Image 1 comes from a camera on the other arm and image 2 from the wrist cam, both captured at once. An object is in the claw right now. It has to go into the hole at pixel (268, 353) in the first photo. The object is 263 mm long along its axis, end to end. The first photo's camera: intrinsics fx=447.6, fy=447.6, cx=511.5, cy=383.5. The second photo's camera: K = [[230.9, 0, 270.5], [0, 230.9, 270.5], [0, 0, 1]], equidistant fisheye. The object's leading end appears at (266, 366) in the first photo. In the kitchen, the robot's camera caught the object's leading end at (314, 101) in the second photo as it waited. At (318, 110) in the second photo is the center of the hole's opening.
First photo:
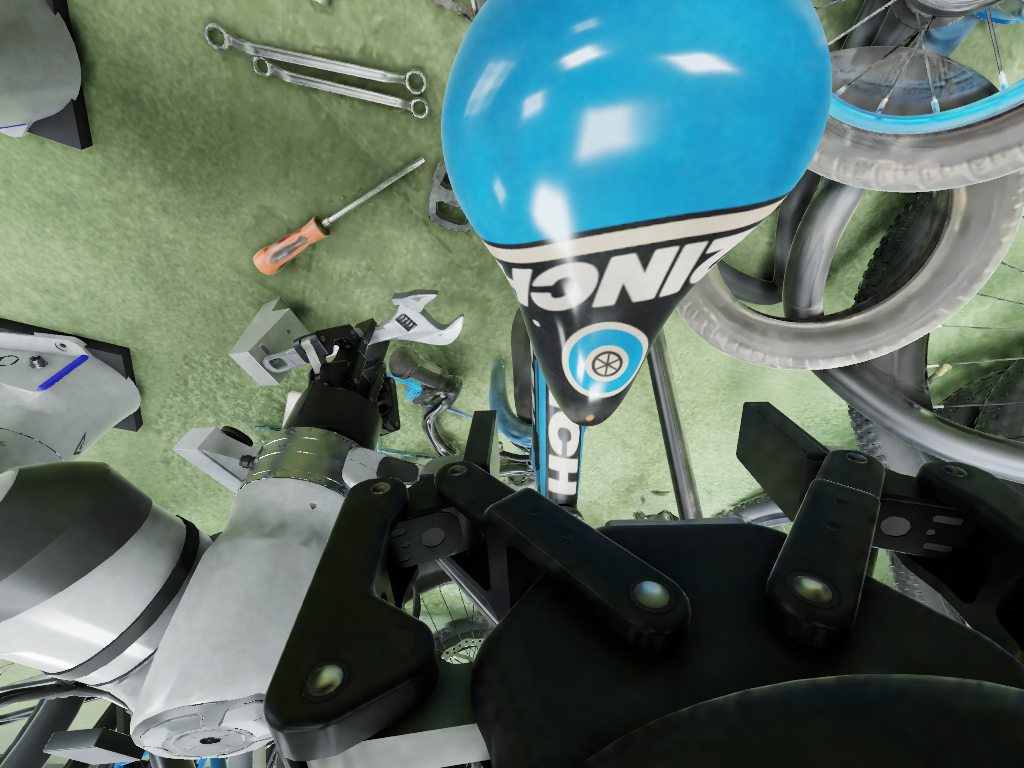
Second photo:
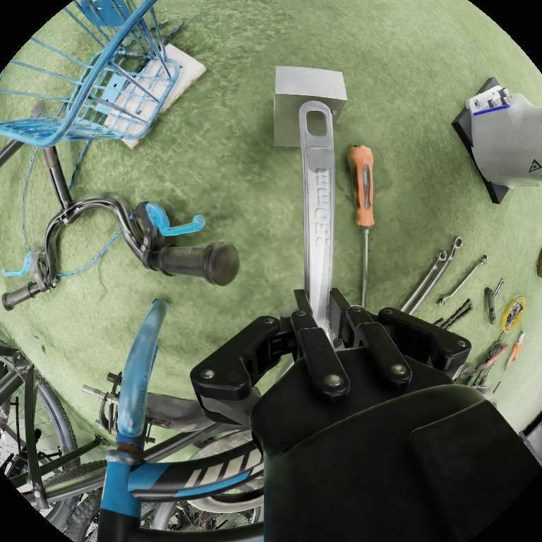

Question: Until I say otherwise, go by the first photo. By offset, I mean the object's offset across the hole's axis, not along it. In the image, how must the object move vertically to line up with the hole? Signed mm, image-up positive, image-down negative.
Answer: +15.3 mm
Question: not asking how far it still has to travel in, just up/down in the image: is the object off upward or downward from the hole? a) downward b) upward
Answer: a
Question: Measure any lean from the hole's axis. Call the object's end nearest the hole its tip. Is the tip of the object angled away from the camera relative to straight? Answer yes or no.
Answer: no
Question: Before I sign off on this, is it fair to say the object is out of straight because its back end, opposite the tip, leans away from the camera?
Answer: Yes
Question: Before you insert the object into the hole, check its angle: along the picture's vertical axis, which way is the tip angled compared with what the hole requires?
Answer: Down
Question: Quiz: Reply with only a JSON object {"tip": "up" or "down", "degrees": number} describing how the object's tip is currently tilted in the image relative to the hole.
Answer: {"tip": "down", "degrees": 8}
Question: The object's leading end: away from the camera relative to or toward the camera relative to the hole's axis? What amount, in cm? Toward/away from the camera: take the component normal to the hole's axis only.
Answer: 0.91 cm toward
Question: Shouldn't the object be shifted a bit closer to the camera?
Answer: No
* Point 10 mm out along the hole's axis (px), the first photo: (274, 352)
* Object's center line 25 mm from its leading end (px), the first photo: (282, 361)
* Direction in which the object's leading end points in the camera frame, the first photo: [-0.93, 0.20, 0.32]
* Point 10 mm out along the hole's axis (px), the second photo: (319, 119)
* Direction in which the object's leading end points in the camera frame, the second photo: [-0.01, -0.98, -0.20]
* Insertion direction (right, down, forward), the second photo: [0.02, -1.00, 0.00]
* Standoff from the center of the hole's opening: 0.47 cm
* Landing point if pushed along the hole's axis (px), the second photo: (313, 97)
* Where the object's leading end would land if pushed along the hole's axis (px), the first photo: (263, 366)
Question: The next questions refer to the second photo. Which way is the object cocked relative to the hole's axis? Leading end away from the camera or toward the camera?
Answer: Toward
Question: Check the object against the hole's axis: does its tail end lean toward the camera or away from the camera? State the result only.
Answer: Away
